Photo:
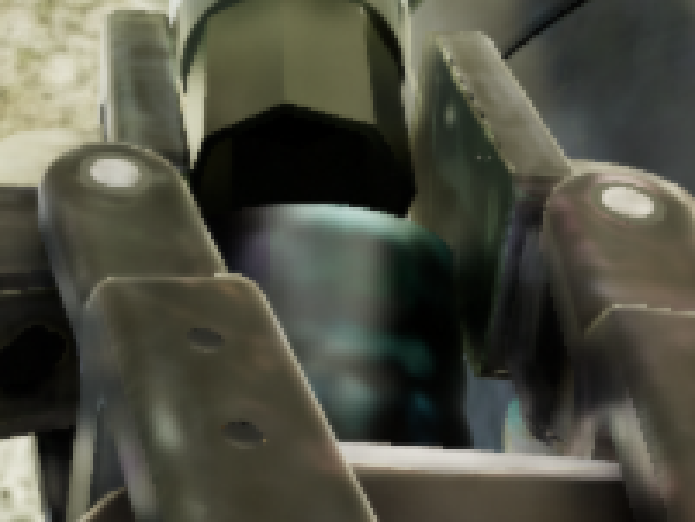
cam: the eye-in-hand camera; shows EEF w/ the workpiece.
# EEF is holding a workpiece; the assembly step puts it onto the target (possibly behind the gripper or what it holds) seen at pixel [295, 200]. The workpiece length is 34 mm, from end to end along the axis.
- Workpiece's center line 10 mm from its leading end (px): (305, 362)
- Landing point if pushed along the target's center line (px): (298, 202)
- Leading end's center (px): (301, 267)
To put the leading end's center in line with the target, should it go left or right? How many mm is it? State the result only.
Left, 0.3 mm
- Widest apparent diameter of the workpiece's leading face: 302 px
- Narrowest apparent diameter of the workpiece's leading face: 117 px
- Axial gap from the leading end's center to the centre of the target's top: 10.6 mm
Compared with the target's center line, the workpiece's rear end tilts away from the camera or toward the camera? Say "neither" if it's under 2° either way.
Away
